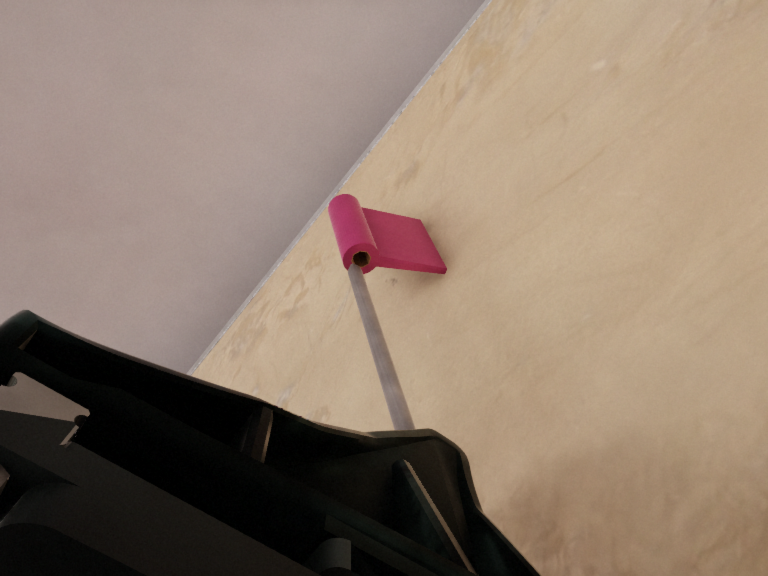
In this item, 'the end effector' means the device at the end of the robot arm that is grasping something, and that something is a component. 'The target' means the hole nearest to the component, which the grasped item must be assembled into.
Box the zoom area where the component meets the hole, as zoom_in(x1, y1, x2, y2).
zoom_in(300, 230, 400, 330)
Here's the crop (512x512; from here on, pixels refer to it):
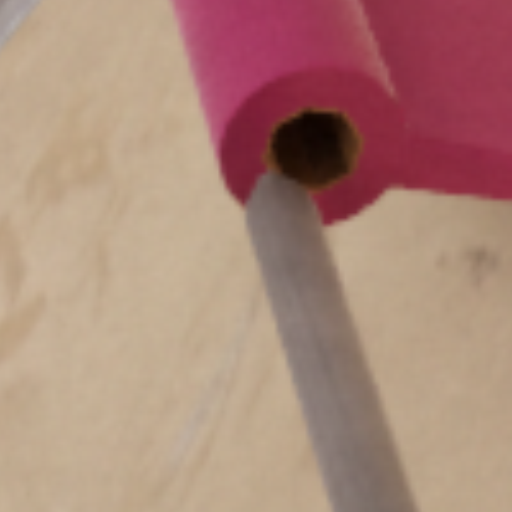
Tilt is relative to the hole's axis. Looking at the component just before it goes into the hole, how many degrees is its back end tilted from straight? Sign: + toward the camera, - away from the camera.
+4°
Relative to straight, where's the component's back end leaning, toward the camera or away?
It's leaning toward the camera.
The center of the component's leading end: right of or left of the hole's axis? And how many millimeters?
Left, 4.6 mm
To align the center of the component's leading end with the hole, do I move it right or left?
Right
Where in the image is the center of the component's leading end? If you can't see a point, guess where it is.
(269, 178)
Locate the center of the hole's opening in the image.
(313, 149)
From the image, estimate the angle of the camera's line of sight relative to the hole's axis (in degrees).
33°
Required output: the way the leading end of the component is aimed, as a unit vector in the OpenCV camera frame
[-0.19, -0.51, 0.84]
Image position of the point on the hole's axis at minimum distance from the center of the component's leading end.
(319, 168)
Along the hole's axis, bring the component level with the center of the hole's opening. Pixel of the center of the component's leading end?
(263, 159)
